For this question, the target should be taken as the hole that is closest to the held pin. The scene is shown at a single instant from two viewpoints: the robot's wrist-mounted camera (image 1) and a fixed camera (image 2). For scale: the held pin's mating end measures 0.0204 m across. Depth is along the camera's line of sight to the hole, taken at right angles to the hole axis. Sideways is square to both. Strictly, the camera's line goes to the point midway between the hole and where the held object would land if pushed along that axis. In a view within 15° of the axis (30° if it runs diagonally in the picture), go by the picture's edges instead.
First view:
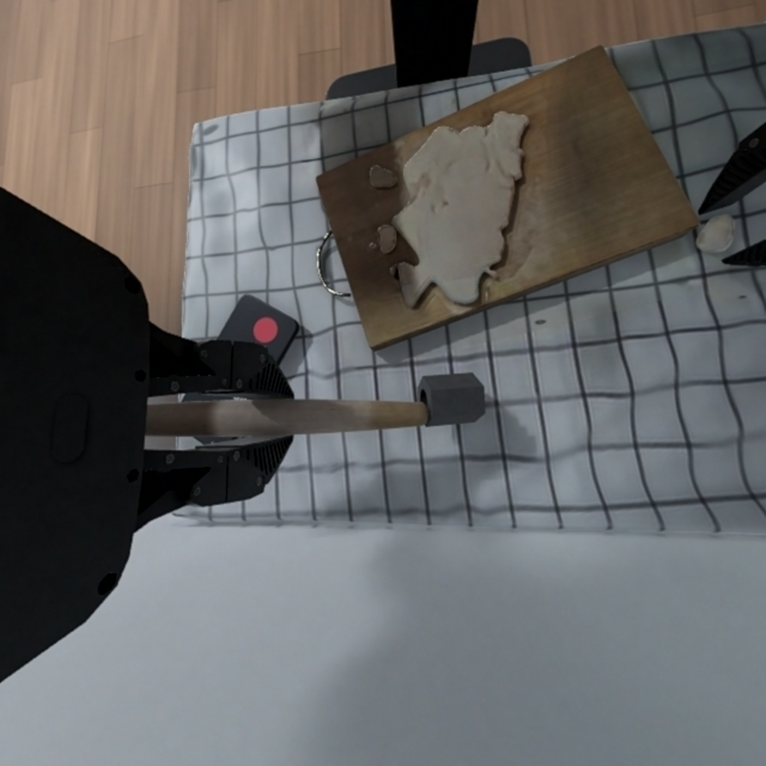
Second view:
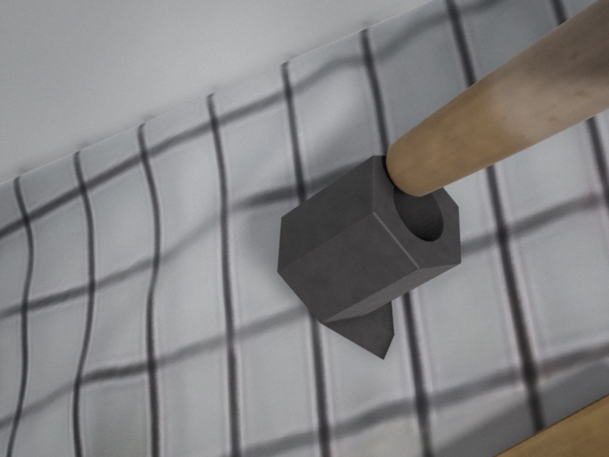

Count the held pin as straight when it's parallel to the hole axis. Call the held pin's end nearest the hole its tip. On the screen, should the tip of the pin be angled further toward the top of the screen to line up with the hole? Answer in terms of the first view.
Yes

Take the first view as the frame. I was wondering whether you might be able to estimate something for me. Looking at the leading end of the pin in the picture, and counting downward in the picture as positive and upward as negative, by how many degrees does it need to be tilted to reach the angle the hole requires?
-3.9°

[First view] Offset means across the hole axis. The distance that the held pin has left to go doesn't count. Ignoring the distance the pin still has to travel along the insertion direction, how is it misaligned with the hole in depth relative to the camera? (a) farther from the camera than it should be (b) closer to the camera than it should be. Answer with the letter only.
b

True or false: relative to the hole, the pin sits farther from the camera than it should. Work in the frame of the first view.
False

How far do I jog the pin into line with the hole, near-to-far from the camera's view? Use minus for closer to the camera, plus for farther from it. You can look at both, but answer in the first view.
+6.6 mm

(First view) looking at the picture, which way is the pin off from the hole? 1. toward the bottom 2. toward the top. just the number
1

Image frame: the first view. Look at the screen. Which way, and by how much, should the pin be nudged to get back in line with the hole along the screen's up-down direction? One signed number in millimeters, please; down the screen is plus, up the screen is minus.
-9.9 mm
